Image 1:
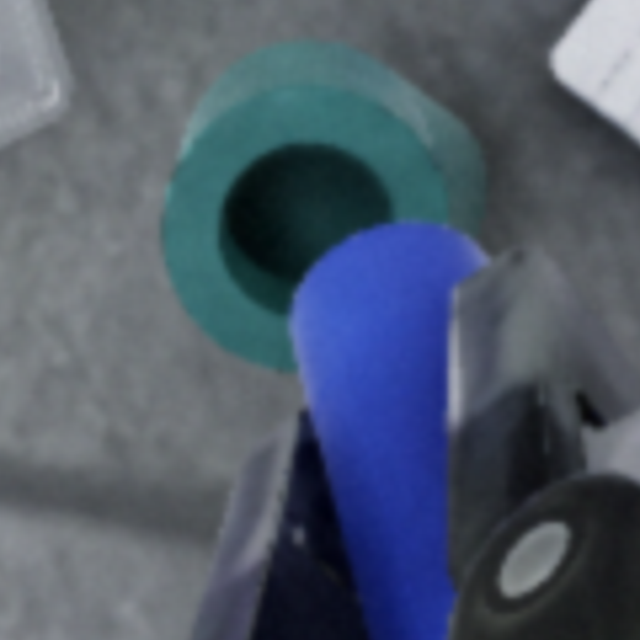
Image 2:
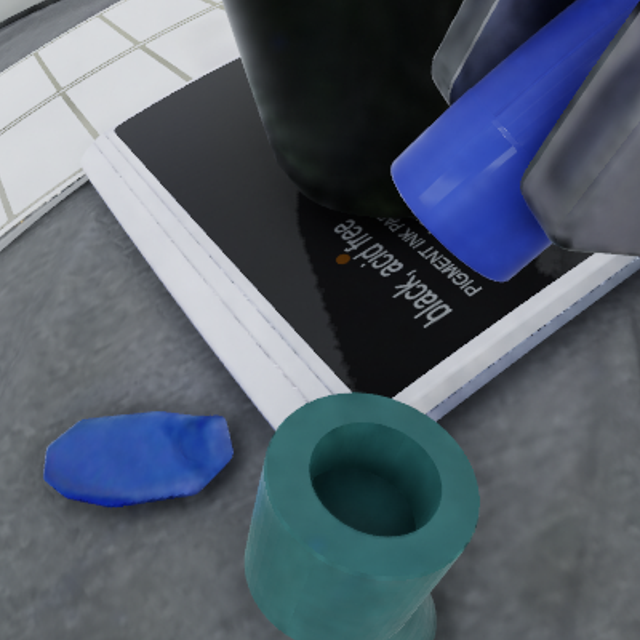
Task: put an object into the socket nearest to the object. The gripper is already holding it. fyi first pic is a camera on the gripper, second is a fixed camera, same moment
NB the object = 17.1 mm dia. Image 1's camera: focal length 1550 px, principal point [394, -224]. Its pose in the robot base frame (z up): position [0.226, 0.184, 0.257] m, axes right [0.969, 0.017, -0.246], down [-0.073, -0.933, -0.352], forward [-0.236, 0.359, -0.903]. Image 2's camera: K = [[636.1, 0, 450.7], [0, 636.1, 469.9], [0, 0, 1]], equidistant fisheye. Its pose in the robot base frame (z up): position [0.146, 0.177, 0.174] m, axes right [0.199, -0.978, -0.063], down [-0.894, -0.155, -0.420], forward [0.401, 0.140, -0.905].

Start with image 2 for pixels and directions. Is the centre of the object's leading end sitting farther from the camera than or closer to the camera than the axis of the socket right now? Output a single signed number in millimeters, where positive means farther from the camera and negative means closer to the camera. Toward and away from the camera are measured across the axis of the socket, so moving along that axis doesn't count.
6.8
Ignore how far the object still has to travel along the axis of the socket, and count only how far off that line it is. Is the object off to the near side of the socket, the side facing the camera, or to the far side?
far
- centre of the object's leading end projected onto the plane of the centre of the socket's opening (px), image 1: [376, 188]
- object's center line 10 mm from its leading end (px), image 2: [522, 156]
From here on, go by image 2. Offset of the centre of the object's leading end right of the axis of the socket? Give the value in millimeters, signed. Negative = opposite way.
-4.6
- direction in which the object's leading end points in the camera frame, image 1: [-0.22, -0.38, 0.90]
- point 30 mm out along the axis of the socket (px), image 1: [306, 339]
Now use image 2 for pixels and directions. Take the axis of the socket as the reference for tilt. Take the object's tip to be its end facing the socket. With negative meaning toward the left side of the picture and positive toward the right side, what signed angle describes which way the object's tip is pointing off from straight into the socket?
-21°
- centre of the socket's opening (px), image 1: [307, 230]
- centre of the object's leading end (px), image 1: [394, 306]
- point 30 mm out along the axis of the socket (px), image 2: [462, 304]
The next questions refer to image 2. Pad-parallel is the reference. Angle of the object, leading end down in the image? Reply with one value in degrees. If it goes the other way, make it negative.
2
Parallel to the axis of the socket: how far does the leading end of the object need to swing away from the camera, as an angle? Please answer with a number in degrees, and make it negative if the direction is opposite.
12
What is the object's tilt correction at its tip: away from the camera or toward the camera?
The tip needs 12° away from the camera.
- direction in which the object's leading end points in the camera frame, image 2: [-0.70, 0.51, 0.50]
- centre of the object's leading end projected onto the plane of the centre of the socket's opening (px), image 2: [361, 427]
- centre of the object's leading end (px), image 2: [451, 220]
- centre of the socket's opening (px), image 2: [377, 476]
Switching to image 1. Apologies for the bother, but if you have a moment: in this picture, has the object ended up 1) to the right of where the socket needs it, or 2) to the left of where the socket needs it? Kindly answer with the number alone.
1
